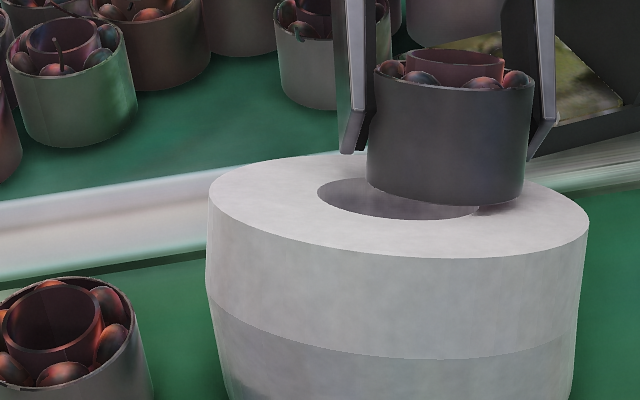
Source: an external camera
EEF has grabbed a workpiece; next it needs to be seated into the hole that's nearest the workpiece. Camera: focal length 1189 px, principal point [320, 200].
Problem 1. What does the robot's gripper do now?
Shift the workpiece 12.5 mm left and 9.4 mm towards the camera. Then guide it straight in.
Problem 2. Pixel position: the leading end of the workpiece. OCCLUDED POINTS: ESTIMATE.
[443, 184]
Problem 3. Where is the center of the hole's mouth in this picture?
[397, 197]
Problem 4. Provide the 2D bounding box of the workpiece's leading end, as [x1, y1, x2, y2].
[365, 164, 521, 206]
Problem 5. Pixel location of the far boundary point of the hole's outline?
[401, 178]
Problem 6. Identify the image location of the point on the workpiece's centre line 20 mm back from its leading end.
[449, 116]
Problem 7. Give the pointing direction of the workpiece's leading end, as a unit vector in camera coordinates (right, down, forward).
[-0.06, 0.96, 0.28]
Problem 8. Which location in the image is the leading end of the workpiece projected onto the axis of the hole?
[398, 188]
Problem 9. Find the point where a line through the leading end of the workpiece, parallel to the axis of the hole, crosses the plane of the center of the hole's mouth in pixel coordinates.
[442, 193]
